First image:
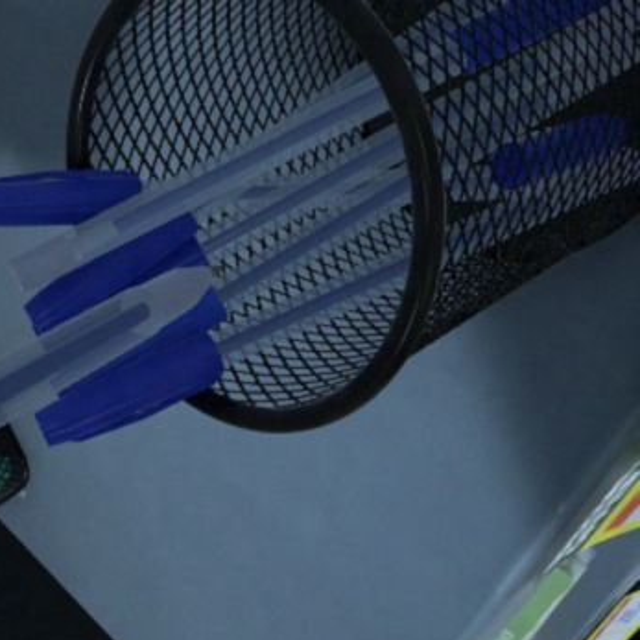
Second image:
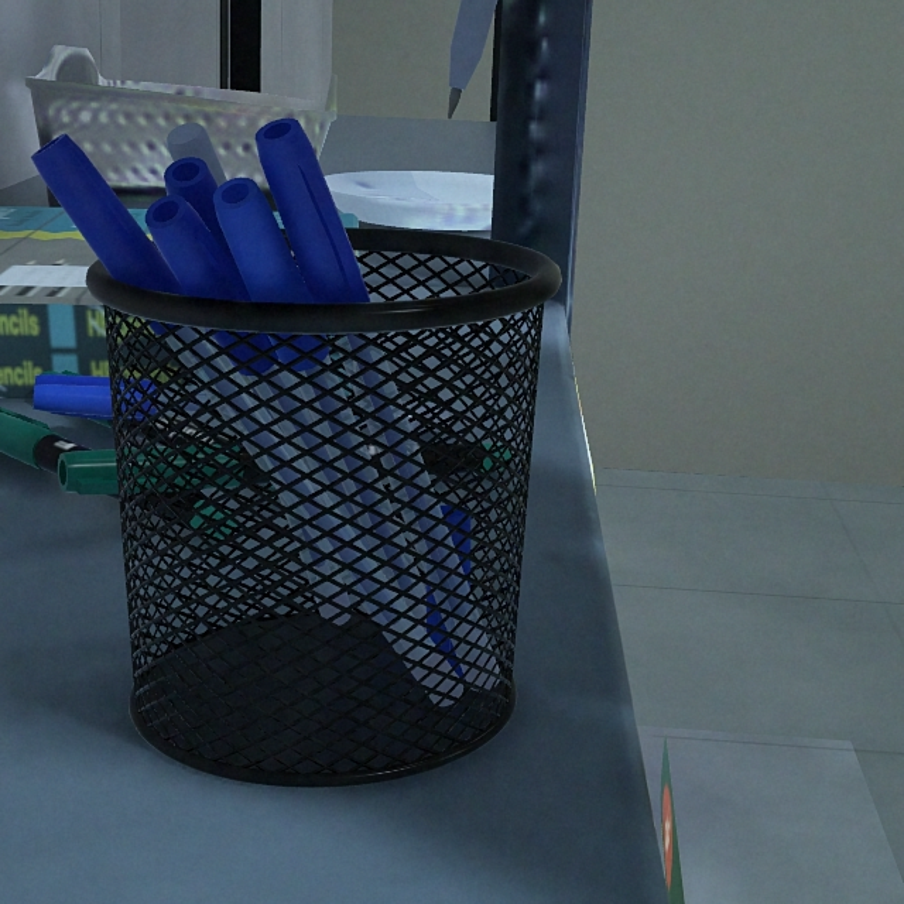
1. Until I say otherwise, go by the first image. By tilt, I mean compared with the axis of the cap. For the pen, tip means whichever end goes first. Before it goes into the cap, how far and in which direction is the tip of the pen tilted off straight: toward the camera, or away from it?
14.7° away from the camera
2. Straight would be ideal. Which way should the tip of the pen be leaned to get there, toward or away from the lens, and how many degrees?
Toward the lens, 14.7°
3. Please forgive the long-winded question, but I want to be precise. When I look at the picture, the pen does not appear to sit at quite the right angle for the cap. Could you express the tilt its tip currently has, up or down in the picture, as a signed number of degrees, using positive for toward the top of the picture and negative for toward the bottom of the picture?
+5.2°
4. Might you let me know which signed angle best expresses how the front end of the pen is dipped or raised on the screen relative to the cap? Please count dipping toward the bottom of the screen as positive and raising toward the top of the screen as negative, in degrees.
-5.2°
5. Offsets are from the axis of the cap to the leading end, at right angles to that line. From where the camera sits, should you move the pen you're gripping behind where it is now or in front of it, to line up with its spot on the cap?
In front
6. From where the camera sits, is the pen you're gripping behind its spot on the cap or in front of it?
Behind
